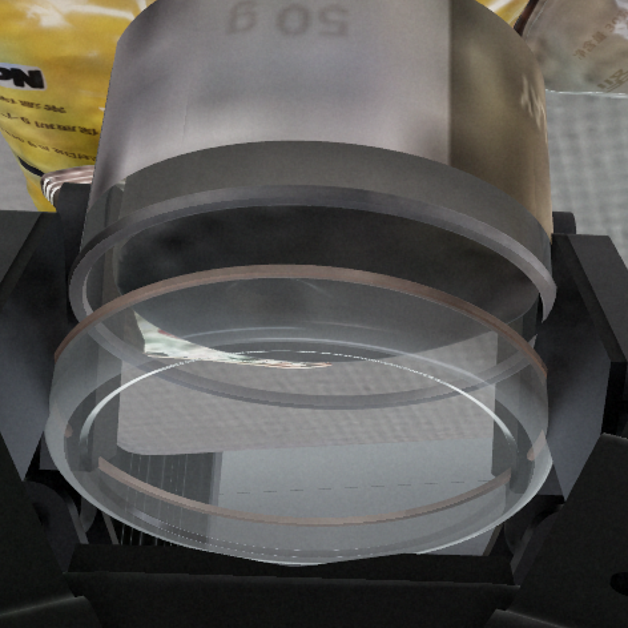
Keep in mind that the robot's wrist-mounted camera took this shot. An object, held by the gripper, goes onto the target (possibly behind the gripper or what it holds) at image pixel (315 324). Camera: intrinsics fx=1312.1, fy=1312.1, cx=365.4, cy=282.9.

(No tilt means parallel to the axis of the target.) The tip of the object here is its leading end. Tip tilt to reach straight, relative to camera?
8° toward the camera.
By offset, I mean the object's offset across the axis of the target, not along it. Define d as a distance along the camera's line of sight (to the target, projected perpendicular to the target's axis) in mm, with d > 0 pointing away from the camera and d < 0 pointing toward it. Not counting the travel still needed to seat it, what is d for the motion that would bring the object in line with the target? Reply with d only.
-10.6
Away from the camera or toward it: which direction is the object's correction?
Toward the camera.
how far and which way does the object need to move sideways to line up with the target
1.1 mm right
